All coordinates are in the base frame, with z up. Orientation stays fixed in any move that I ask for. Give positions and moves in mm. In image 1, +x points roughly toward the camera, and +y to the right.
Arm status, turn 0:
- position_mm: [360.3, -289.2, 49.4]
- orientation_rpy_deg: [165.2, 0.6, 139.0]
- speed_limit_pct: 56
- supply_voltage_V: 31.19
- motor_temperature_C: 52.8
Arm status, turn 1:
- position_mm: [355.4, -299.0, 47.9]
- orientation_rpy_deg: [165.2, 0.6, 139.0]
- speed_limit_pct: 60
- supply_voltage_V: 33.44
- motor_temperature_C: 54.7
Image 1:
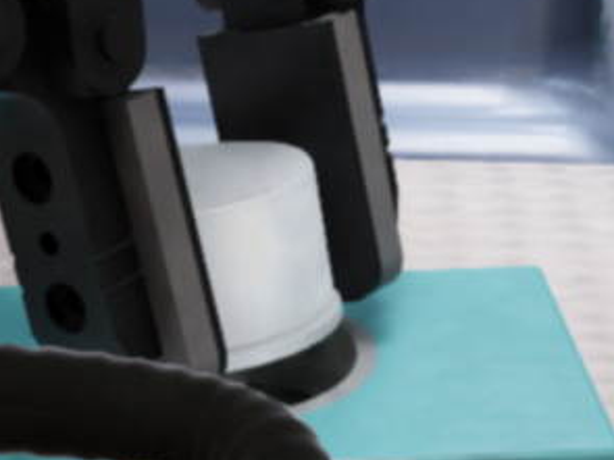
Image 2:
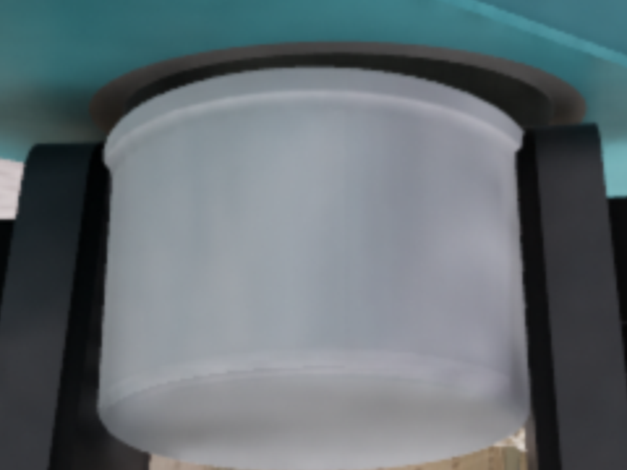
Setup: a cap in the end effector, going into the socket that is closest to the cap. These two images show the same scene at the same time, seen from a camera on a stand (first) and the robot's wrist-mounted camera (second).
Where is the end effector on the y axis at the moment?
-299.0 mm

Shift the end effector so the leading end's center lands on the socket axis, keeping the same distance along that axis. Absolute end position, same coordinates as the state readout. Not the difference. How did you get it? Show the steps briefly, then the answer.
Now at [355.4, -299.0, 47.9]
Move by [-0.9, 1.4, 0.0]
x: 355.4 - 0.9 = 354.5
y: -299.0 + 1.4 = -297.6
z: 47.9 + 0.0 = 47.9
Answer: [354.5, -297.6, 47.9]

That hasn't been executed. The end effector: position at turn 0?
[360.3, -289.2, 49.4]
